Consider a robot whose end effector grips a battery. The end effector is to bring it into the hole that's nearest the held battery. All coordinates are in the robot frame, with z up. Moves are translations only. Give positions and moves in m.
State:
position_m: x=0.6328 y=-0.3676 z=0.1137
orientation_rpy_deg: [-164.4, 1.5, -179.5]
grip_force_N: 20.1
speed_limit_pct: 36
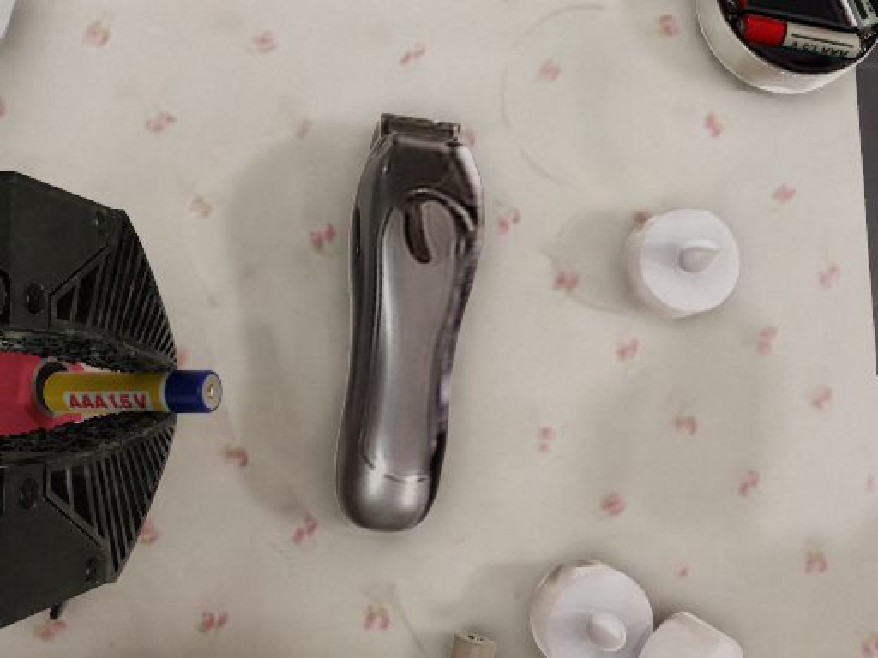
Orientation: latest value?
[-164.4, 1.5, -179.5]
